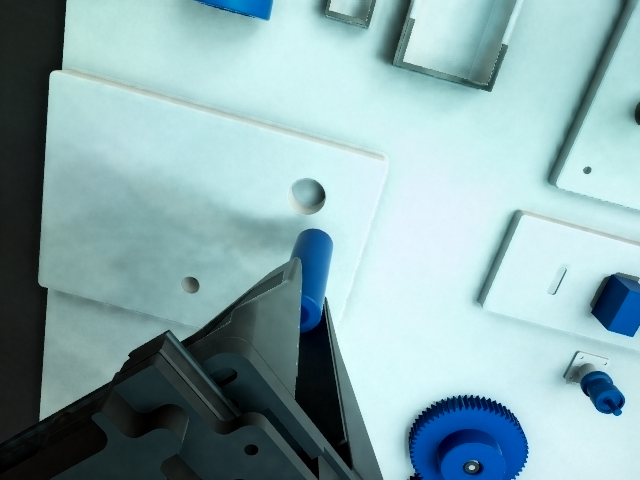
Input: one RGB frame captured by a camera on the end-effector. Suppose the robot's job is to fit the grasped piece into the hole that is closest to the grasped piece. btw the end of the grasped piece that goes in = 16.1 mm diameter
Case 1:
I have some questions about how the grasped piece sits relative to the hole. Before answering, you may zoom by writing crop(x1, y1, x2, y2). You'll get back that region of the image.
crop(210, 160, 410, 360)
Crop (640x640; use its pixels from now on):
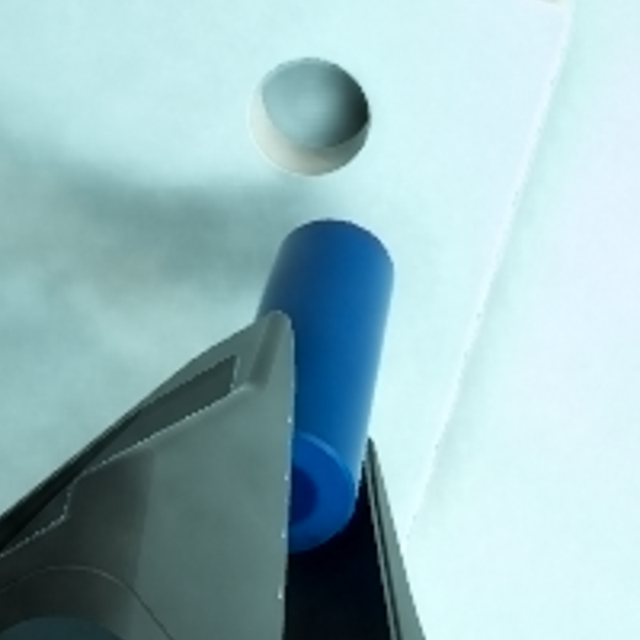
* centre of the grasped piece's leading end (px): [334, 272]
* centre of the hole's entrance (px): [309, 118]
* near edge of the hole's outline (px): [325, 61]
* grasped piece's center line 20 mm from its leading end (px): [314, 349]
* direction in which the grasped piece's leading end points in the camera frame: [0.11, -0.45, 0.89]
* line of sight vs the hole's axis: 16.4°
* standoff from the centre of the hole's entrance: 19 mm
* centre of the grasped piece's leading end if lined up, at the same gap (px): [294, 157]
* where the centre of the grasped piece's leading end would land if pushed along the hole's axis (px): [345, 225]
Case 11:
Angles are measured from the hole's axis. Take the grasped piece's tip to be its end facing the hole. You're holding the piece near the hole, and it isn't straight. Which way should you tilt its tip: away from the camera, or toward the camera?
away
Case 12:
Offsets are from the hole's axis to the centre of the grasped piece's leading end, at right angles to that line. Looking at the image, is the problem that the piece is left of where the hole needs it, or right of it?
It's right of it.
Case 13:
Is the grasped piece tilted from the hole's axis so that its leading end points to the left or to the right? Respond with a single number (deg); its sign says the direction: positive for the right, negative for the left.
0.1
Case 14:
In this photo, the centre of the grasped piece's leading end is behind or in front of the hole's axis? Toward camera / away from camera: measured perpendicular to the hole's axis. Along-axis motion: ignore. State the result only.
behind
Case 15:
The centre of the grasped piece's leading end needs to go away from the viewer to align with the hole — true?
no
